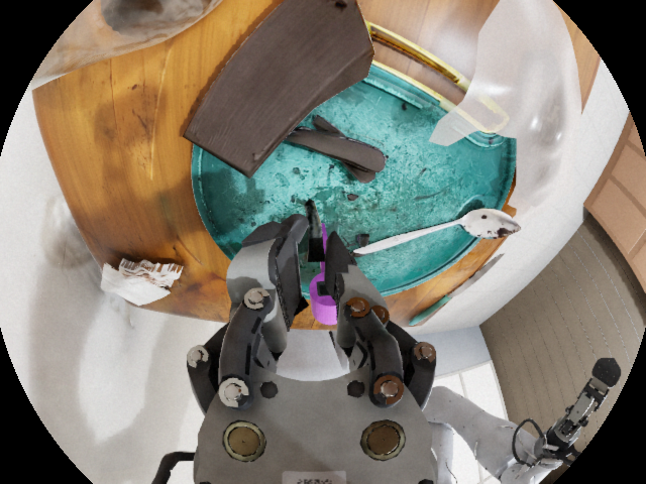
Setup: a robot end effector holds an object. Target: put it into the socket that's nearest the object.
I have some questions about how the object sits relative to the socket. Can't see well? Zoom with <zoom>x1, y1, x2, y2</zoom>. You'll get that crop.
<zoom>260, 190, 380, 310</zoom>
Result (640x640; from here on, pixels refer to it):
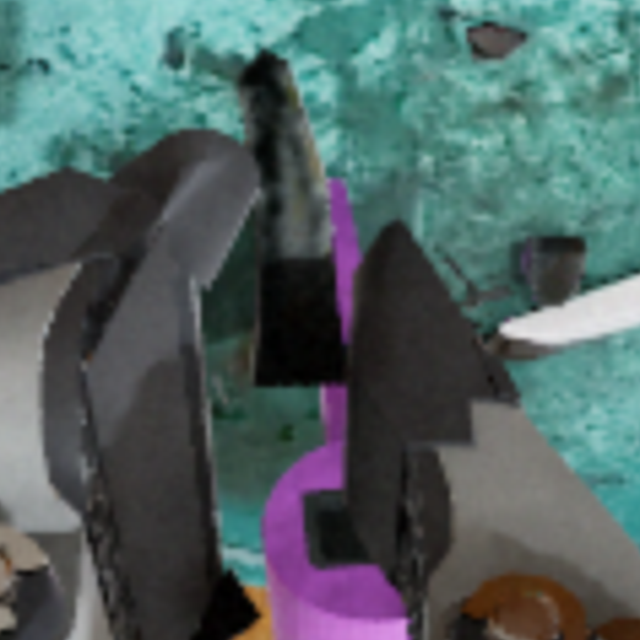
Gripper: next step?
Swing the object's tail end 7° toward the viewer, pivoting on its leading end. Roll it 3° anticlockwise, as seen from its tail end. Move the object 8.7 mm to the right and 1.9 mm away from the viewer. Then guide it straight in.
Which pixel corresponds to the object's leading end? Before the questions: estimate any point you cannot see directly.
(299, 376)
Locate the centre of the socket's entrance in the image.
(376, 524)
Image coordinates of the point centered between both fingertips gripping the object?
(295, 285)
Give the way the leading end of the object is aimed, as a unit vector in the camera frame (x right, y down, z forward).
[0.05, 0.78, 0.62]
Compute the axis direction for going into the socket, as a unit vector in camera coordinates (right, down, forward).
[0.02, 0.70, 0.71]
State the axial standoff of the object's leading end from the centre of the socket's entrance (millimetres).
33.1 mm
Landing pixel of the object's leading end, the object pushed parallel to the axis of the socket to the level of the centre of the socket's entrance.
(309, 538)
